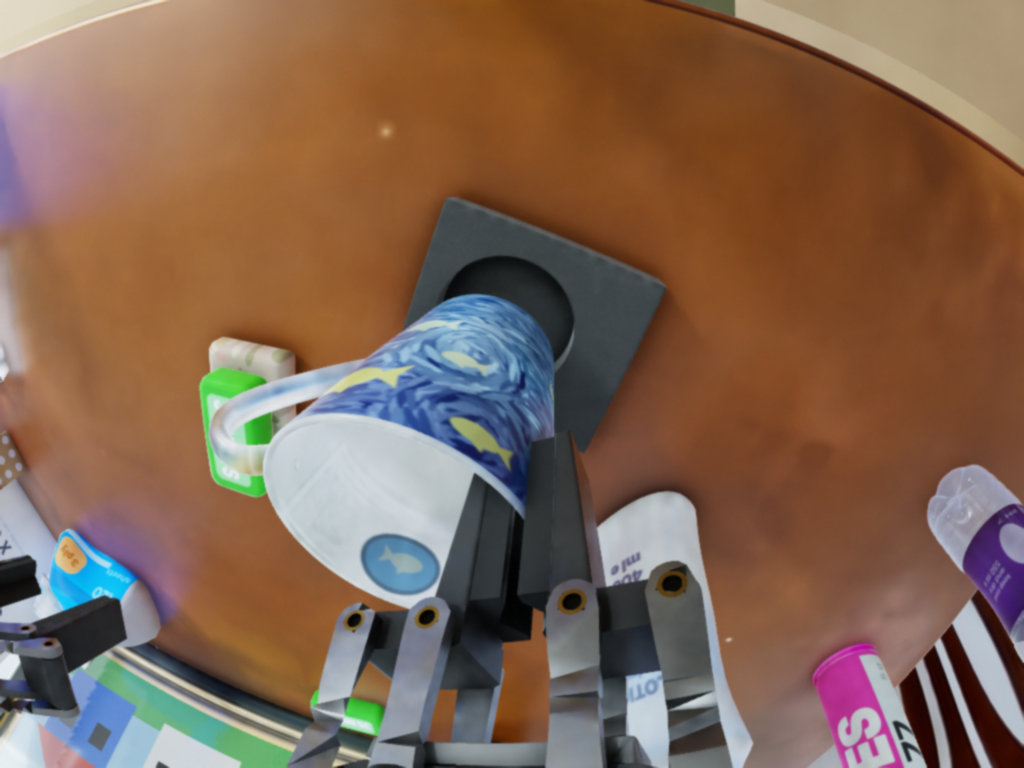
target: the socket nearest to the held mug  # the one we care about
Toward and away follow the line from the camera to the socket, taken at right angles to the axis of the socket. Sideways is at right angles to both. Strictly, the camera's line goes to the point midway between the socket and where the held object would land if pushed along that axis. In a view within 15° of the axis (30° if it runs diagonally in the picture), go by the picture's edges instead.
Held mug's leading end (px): (485, 354)
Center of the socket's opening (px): (502, 326)
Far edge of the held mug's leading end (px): (463, 400)
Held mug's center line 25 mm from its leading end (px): (470, 385)
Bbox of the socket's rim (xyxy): [434, 256, 574, 391]
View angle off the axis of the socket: 18 degrees
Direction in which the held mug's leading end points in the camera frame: [0.23, -0.57, 0.79]
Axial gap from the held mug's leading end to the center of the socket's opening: 19 mm
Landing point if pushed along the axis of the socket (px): (492, 342)
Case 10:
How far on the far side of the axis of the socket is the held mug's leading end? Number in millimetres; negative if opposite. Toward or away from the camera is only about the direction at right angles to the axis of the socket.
10
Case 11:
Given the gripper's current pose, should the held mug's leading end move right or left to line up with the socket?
Right
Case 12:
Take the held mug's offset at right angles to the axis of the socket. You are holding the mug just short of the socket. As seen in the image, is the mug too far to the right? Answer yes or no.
No
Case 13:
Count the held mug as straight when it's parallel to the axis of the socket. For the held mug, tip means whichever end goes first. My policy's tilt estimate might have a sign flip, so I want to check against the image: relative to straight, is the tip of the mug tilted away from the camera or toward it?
The tip is tilted toward the camera.
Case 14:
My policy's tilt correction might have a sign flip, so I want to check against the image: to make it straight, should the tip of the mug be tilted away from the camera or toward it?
The tip should be tilted away from the camera.
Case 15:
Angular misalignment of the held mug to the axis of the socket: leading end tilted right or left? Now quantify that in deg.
0 degrees
